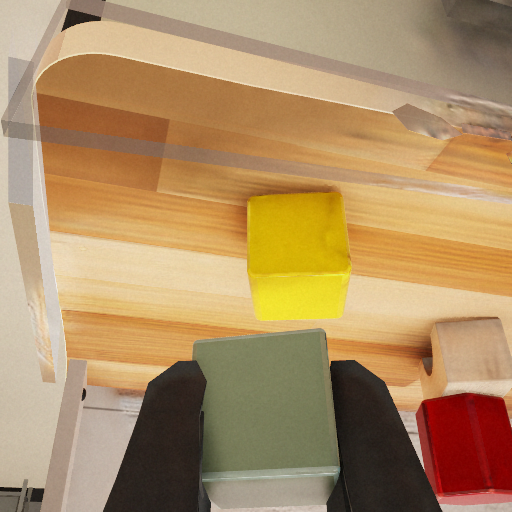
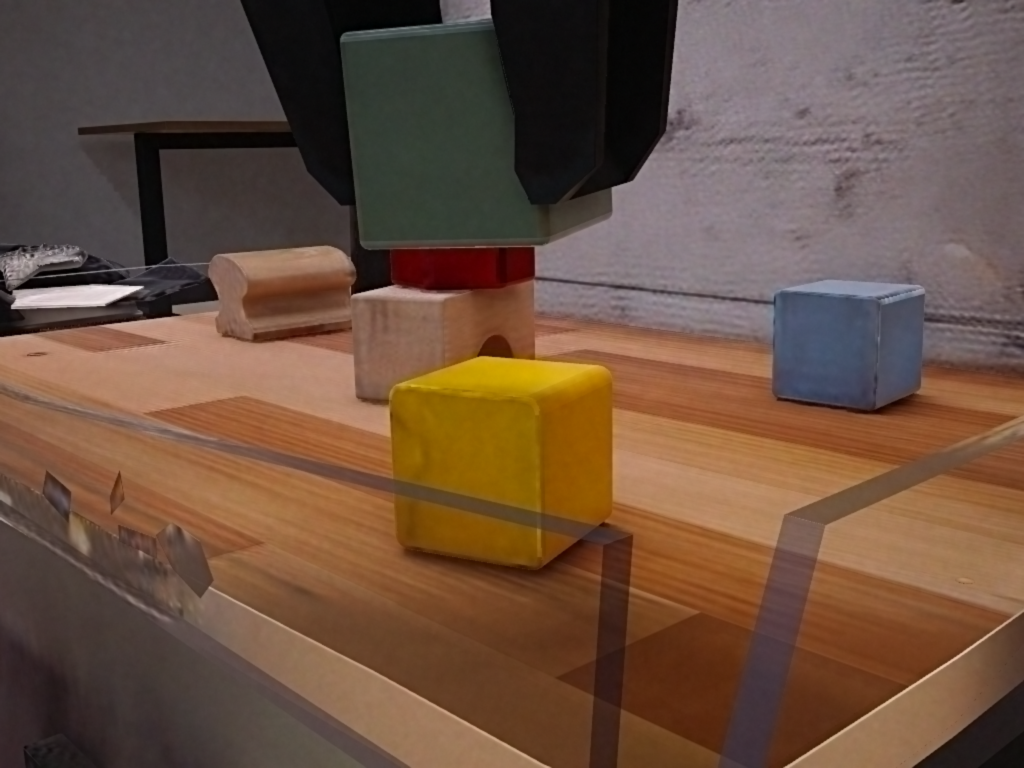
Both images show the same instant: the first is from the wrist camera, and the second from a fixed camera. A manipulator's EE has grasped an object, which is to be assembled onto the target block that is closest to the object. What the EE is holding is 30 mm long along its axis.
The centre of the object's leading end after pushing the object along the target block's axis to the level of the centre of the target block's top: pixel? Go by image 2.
(495, 400)

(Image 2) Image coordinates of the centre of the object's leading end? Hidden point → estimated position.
(491, 235)

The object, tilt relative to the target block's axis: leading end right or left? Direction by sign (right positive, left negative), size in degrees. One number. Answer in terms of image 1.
0

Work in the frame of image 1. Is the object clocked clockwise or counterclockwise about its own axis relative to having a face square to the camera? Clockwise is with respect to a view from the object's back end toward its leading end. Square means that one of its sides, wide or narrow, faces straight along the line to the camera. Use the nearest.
counterclockwise

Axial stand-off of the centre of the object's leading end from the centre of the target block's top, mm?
25 mm

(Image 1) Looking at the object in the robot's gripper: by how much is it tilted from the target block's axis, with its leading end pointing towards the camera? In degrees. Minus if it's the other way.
-4

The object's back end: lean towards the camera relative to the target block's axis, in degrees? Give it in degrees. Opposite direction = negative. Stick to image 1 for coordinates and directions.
4

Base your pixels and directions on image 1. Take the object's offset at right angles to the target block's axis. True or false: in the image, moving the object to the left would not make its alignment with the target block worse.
False

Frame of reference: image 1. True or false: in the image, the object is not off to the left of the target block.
False

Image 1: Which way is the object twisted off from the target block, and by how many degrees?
Counterclockwise, 5°

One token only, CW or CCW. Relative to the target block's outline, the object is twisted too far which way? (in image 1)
CCW

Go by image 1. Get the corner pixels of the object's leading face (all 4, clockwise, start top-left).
(191, 336), (325, 325), (330, 378), (220, 386)

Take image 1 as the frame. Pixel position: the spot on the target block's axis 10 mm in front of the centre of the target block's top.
(301, 331)

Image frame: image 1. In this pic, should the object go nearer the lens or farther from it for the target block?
Farther

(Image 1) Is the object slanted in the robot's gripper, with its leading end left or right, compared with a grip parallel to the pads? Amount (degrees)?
right, 1 deg

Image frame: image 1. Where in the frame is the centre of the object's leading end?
(266, 359)

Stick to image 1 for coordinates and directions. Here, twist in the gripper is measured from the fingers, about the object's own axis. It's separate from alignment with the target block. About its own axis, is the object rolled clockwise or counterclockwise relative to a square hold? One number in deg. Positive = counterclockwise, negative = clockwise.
9

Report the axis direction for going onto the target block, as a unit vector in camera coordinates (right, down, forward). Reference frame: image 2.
[0.02, 0.98, 0.20]

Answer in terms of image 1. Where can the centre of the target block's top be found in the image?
(299, 300)

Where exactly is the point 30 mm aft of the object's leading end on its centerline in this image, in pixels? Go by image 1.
(270, 493)

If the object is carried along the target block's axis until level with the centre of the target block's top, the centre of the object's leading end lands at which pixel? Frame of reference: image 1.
(265, 268)

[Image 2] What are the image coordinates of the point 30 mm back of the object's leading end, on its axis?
(478, 27)

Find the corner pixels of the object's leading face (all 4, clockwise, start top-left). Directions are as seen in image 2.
(357, 251), (447, 223), (615, 221), (547, 251)

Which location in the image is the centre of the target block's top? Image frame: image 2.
(503, 373)
